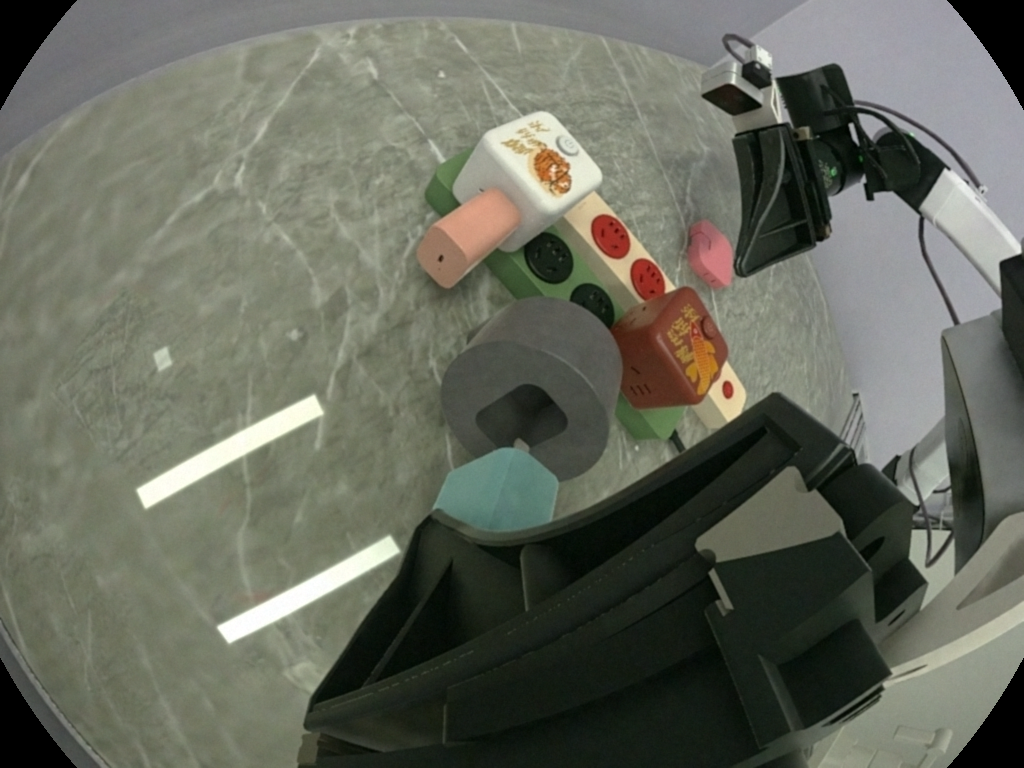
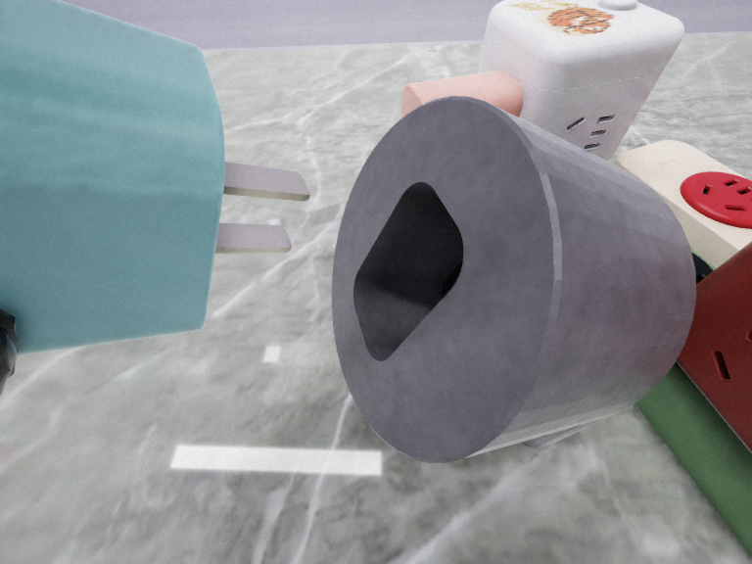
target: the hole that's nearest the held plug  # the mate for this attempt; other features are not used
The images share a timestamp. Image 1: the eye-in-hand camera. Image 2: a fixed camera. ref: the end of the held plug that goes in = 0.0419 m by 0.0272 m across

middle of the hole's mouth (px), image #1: [519, 421]
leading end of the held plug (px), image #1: [511, 447]
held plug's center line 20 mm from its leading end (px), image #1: [497, 489]
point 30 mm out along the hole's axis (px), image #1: [495, 467]
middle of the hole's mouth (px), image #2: [395, 277]
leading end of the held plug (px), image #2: [297, 214]
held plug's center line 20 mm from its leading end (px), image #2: [171, 206]
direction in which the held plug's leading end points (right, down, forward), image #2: [0.82, -0.06, 0.57]
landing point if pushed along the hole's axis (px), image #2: [413, 234]
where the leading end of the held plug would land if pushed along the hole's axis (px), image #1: [532, 406]
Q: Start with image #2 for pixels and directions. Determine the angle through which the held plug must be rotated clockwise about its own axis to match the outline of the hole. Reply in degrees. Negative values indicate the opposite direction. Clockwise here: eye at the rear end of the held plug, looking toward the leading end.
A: -1
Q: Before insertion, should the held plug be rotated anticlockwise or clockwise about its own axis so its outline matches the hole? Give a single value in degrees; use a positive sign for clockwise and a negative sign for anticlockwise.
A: -1
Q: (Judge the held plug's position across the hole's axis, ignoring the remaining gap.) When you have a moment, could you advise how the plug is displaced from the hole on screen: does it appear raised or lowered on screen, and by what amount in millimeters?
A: Raised, 10.5 mm
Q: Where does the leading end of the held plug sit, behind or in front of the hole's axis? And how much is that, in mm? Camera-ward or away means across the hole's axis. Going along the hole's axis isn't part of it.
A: in front, 5.2 mm
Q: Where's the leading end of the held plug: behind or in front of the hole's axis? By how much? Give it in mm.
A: in front, 5.2 mm
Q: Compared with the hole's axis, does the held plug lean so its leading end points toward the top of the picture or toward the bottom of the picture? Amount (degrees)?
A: up, 6°
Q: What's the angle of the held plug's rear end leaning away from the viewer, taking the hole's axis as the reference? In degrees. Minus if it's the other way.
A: -6
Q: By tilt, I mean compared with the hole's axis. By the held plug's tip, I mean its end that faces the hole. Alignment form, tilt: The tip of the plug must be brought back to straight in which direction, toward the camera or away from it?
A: The tip must be brought back 6° toward the camera.
